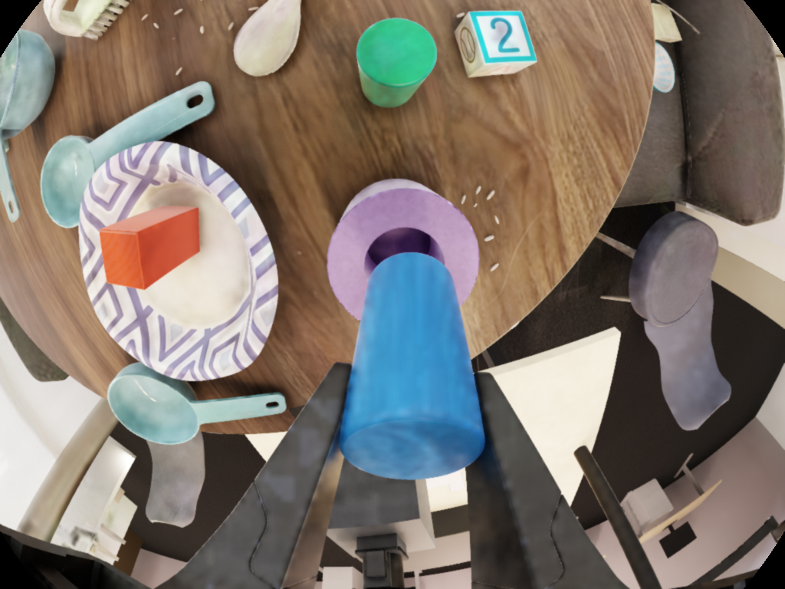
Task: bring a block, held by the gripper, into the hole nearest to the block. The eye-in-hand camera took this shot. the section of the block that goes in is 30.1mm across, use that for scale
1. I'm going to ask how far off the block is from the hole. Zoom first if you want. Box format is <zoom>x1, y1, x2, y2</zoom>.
<zoom>280, 190, 650, 560</zoom>
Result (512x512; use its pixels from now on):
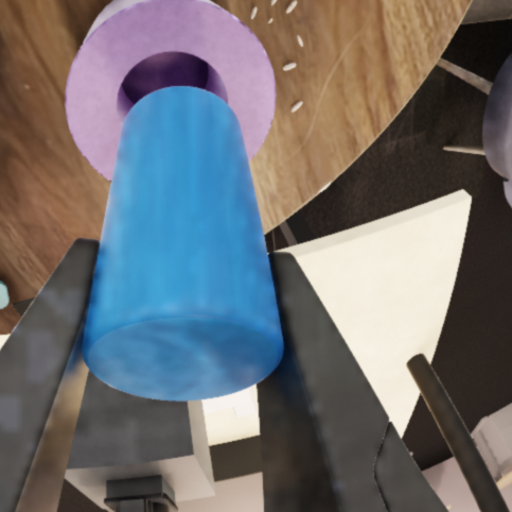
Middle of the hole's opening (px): (172, 106)
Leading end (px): (181, 138)
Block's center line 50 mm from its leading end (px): (185, 312)
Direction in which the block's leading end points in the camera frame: [0.03, -0.57, 0.82]
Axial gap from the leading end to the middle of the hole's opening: 24.7 mm
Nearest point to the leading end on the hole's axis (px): (181, 140)
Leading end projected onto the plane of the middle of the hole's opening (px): (172, 104)

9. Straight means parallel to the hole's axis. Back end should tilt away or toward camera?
toward

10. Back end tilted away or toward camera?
away

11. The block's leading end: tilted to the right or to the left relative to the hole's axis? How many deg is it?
Right, 7°

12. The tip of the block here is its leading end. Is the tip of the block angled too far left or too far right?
Too far right
